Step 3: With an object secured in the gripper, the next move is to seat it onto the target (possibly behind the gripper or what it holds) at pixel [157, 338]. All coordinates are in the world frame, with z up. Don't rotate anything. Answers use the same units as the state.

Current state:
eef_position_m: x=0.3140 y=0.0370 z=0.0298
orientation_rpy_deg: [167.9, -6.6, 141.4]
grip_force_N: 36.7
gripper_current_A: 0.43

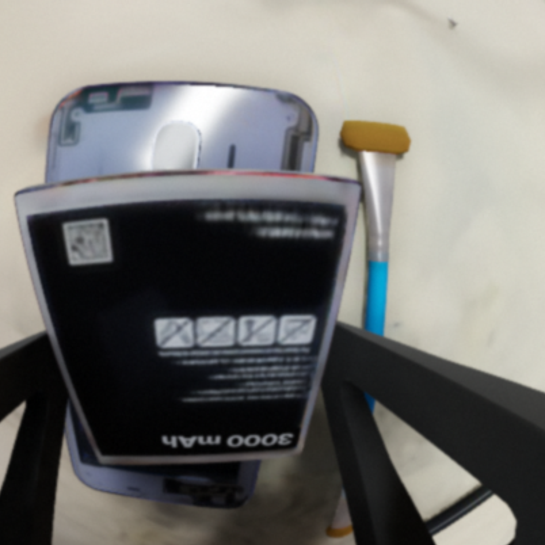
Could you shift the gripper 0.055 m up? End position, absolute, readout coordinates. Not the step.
x=0.3140 y=0.0370 z=0.0848

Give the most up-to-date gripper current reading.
0.43 A

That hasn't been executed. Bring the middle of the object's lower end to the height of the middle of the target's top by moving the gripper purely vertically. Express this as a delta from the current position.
x=0.0000 y=0.0000 z=-0.0238
